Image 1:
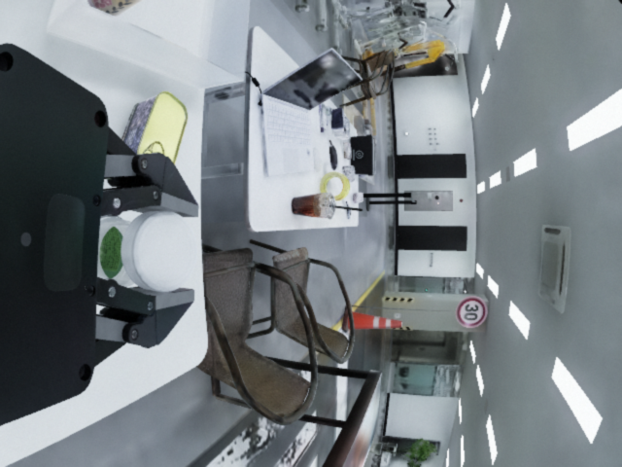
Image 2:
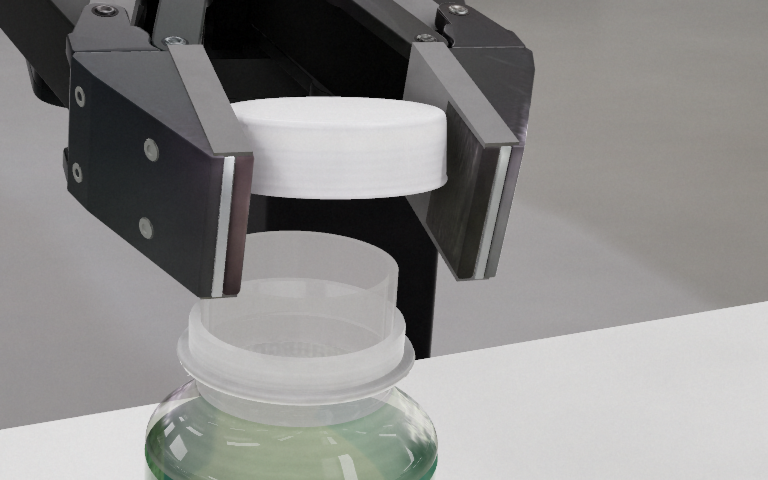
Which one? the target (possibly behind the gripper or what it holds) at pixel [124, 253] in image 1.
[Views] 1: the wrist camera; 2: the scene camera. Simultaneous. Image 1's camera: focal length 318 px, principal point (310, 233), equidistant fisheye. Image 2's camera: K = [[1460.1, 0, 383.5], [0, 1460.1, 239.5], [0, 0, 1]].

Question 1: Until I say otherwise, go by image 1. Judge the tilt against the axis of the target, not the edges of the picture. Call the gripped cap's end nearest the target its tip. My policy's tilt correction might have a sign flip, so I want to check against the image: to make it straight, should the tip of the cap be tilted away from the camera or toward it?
The tip should be tilted toward the camera.
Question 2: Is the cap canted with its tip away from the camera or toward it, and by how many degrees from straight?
Tip away from the camera, 8°
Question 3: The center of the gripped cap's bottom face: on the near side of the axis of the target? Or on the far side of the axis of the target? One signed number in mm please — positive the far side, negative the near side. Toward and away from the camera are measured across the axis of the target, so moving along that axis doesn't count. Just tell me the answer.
+7
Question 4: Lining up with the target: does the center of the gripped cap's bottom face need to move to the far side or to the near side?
Near side
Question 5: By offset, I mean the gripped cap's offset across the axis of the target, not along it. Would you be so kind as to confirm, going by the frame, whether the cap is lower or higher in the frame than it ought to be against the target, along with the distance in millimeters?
Higher, 3 mm
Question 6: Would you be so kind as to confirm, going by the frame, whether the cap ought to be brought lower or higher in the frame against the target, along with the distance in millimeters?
Lower, 3 mm
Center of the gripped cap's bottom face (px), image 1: (154, 250)
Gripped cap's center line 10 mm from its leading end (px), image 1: (165, 251)
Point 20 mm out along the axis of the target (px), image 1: (147, 256)
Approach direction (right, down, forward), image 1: [-0.93, -0.01, 0.36]
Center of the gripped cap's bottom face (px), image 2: (331, 178)
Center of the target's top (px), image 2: (300, 263)
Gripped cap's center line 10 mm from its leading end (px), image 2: (331, 119)
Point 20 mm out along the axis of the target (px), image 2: (305, 155)
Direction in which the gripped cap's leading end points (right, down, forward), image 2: [-0.01, 0.98, 0.20]
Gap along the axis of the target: 18 mm
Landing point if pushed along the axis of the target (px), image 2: (326, 276)
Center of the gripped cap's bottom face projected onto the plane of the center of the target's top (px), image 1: (134, 249)
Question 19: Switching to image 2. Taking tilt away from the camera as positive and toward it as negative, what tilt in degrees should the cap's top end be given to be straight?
-8°
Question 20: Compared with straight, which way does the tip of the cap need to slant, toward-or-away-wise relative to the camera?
Away from the camera
